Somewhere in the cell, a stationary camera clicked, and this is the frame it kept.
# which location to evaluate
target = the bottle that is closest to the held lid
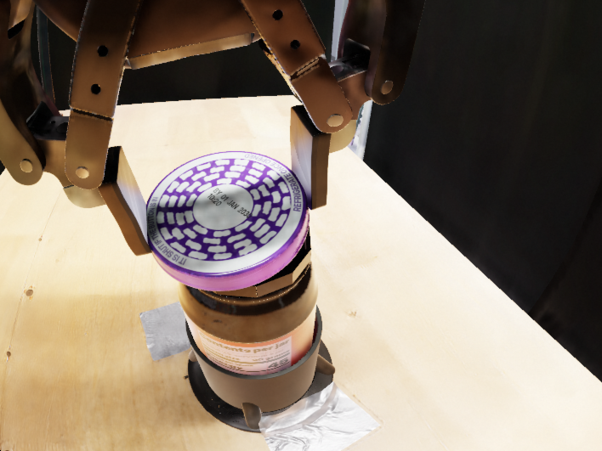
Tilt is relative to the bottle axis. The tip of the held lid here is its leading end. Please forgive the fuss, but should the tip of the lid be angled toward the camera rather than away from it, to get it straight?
Yes
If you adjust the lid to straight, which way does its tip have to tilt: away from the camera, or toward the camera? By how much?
Toward the camera, 10 degrees
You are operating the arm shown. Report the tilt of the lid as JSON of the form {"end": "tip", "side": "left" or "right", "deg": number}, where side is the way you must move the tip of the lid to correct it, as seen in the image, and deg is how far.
{"end": "tip", "side": "left", "deg": 7}
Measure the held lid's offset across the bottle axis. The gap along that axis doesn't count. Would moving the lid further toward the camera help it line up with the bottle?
No
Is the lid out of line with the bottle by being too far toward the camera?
Yes
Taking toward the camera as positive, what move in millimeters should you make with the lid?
-4 mm
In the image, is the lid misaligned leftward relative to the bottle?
Yes
